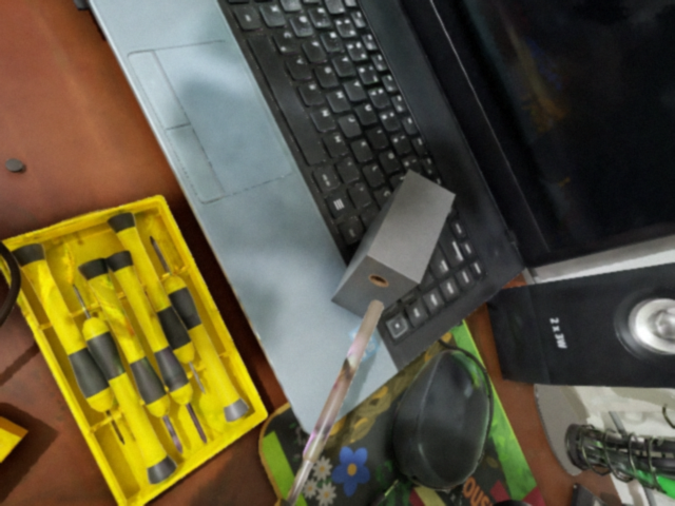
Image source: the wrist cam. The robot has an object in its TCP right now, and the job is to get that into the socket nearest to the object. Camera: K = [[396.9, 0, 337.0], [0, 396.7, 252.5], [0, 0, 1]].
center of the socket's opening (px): (378, 280)
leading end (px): (378, 302)
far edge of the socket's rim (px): (377, 284)
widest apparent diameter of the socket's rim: 18 px
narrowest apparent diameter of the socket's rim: 8 px
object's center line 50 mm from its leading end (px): (333, 404)
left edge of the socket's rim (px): (370, 277)
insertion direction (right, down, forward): [0.42, -0.79, 0.45]
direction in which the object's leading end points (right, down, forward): [0.42, -0.78, 0.46]
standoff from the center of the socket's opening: 11.4 mm
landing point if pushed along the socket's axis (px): (387, 282)
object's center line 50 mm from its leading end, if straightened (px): (332, 404)

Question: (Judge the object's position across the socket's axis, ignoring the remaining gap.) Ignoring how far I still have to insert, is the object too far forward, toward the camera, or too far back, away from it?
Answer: It's too far forward.
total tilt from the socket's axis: 1°
